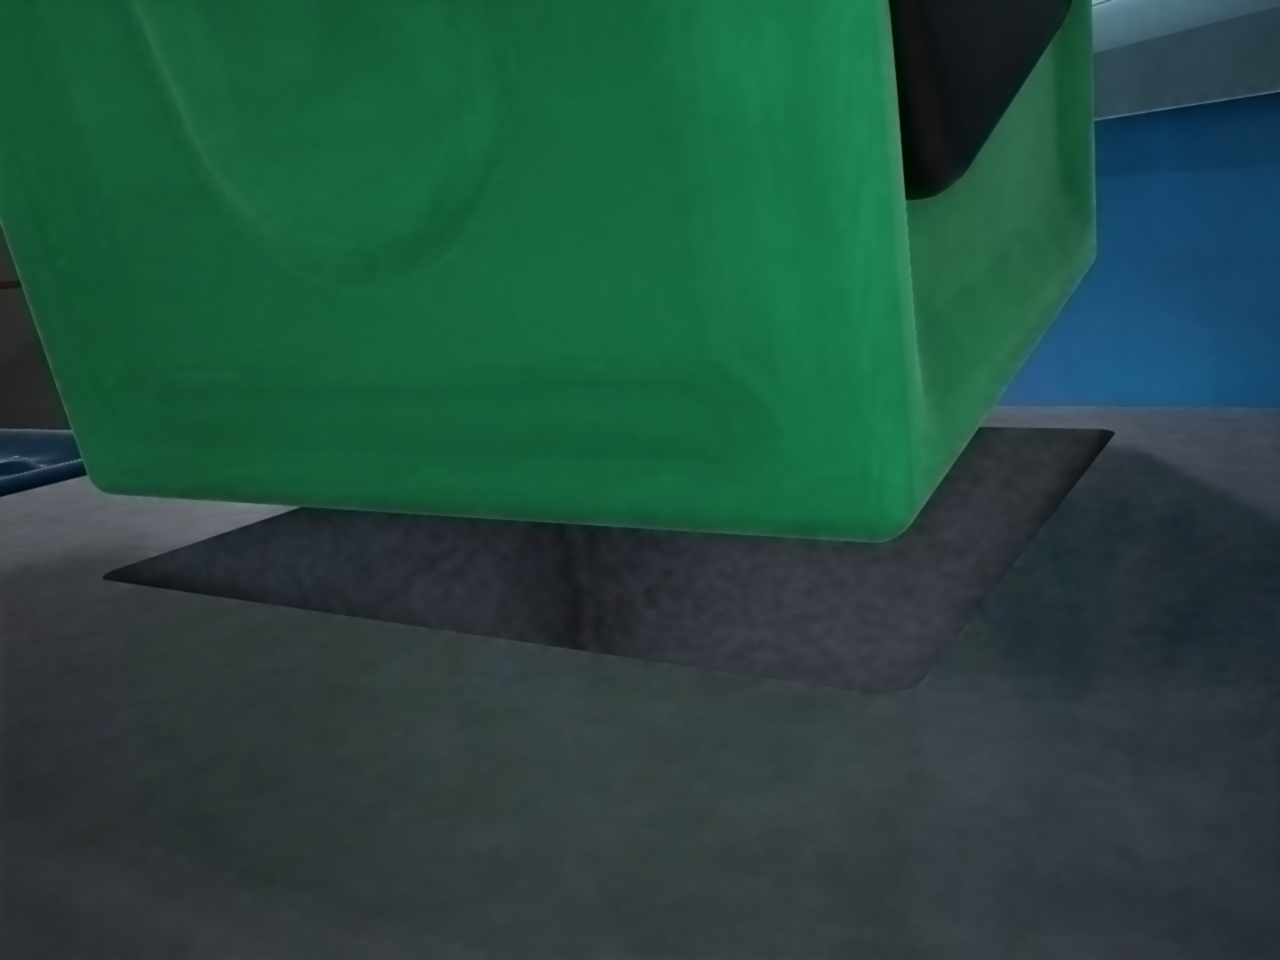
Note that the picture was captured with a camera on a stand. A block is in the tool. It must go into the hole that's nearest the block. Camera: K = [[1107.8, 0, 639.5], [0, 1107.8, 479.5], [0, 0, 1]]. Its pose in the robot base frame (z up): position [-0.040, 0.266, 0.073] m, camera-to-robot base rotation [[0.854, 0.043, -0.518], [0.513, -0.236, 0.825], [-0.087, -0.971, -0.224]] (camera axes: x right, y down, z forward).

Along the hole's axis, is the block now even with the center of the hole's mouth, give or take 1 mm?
No

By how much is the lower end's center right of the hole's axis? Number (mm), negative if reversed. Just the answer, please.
-0.3
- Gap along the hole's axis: 9.0 mm

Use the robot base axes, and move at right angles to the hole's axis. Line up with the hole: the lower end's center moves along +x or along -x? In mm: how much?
+x, 0.5 mm
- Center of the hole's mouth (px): (656, 495)
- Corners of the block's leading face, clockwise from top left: (84, 502), (539, 301), (1101, 269), (907, 560)
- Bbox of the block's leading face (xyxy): [84, 269, 1101, 560]
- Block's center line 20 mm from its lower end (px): (594, 84)
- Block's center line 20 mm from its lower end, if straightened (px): (616, 83)

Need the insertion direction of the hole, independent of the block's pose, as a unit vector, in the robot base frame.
[0.00, 0.00, -1.00]

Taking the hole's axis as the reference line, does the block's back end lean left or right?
Left

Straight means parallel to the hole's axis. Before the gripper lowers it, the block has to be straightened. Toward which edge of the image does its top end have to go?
Right

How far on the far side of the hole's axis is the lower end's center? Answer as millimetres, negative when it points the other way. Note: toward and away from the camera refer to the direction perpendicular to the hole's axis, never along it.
+0.6

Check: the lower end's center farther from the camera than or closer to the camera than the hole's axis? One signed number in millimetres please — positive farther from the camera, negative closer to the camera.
+0.6

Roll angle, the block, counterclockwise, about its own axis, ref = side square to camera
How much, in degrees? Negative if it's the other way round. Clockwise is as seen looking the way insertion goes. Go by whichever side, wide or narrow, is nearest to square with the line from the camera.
-31

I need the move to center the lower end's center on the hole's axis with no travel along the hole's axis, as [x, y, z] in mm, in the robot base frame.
[0.5, -0.4, 0.0]

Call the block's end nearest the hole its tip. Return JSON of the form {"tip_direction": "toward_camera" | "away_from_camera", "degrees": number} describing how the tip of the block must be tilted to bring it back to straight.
{"tip_direction": "toward_camera", "degrees": 7}
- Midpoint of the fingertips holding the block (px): (567, 187)
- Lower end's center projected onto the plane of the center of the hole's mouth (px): (652, 494)

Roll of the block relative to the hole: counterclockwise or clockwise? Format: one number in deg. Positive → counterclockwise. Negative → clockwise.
+1

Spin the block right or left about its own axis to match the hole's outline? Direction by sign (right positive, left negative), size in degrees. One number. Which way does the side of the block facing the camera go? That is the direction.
-1
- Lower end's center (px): (642, 374)
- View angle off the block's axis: 76°
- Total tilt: 8°
